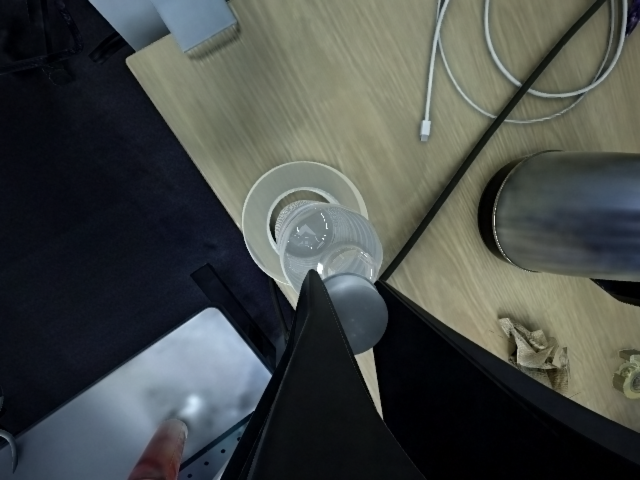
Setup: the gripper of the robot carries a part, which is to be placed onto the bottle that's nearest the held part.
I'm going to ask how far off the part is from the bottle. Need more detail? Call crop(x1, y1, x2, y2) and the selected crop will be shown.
crop(260, 240, 410, 390)
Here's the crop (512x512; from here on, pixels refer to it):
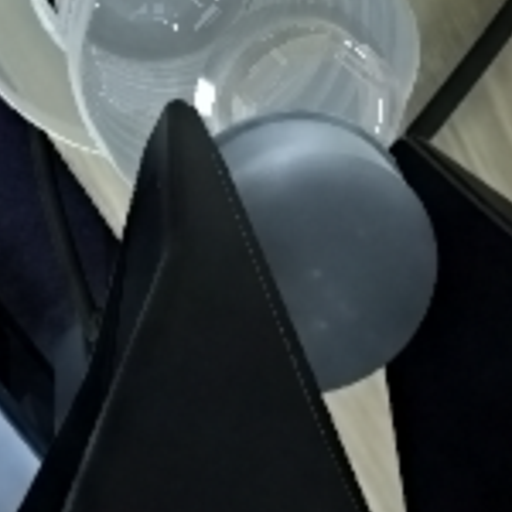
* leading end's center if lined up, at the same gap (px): [379, 183]
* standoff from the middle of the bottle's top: 23 mm
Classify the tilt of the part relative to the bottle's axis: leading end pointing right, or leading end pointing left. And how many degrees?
0°
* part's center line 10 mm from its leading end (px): [311, 271]
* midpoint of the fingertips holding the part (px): [275, 137]
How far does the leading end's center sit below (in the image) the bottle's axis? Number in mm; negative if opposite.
5
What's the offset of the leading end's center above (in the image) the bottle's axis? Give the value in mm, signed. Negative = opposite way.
-5
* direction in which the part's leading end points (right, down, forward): [-0.18, -0.19, 0.97]
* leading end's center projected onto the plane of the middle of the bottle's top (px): [242, 164]
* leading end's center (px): [286, 230]
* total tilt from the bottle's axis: 2°
